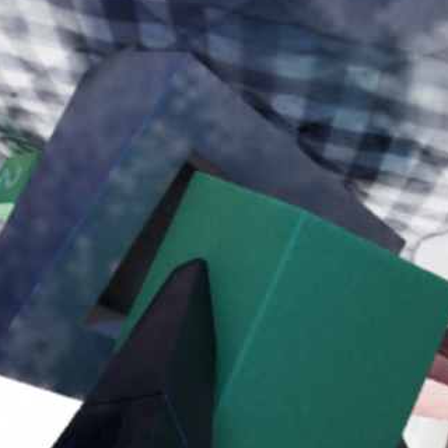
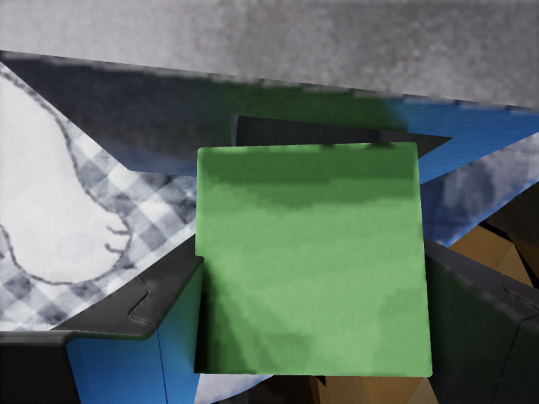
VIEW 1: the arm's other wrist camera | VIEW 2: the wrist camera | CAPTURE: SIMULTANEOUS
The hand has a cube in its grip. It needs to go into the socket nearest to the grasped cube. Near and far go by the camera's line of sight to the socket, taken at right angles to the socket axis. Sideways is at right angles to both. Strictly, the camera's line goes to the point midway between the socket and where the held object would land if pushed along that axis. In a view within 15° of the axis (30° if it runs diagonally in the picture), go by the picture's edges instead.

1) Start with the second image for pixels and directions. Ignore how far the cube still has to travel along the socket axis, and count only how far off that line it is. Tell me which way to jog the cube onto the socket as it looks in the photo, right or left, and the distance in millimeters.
Right, 4.6 millimeters

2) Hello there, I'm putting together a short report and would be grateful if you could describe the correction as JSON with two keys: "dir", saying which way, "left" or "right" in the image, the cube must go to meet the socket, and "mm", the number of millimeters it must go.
{"dir": "right", "mm": 4.6}

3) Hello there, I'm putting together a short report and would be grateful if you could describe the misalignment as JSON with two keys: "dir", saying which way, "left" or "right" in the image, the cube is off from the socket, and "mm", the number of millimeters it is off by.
{"dir": "left", "mm": 4.6}

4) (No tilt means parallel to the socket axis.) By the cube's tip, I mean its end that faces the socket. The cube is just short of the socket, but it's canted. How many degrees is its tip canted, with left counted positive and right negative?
+5°

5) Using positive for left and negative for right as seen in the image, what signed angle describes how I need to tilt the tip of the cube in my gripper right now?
-5°

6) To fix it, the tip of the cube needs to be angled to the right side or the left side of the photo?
It needs to be angled to the right side.
